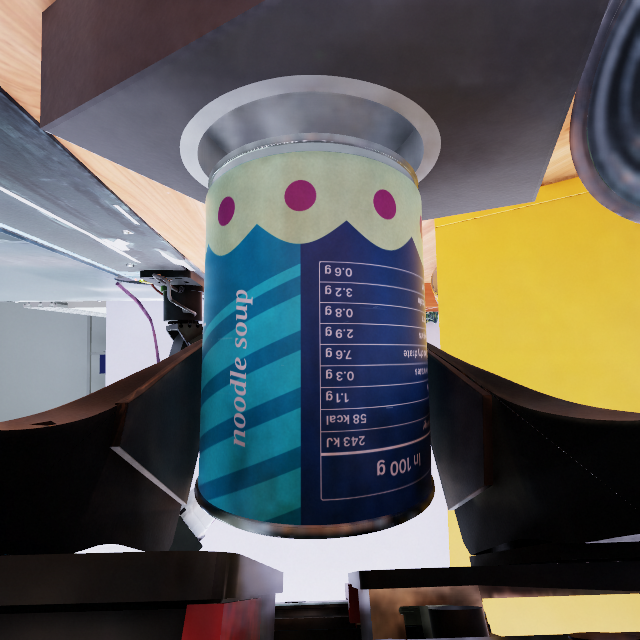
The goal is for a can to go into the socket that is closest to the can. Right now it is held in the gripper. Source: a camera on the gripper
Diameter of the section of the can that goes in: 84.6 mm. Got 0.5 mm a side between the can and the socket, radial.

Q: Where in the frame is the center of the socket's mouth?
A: (311, 170)
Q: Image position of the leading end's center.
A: (313, 198)
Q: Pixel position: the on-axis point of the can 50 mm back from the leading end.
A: (314, 317)
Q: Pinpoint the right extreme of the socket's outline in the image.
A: (418, 168)
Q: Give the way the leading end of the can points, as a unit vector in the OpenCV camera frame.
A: [0.00, -0.99, 0.10]
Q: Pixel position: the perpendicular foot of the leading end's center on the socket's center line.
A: (311, 192)
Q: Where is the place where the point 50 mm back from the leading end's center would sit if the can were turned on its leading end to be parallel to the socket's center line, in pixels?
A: (316, 318)
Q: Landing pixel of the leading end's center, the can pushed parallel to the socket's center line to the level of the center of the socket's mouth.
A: (313, 176)
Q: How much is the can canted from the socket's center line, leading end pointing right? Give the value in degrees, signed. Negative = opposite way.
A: 1
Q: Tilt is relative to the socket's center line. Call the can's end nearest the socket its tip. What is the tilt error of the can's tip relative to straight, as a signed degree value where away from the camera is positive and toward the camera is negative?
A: +3°
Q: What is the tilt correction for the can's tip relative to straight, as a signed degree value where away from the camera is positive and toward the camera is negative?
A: -3°
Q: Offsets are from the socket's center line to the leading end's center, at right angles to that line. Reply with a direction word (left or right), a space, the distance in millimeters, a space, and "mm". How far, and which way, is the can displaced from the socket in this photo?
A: right 0.7 mm
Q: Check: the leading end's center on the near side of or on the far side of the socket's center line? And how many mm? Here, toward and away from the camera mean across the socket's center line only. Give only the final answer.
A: far side, 5.7 mm
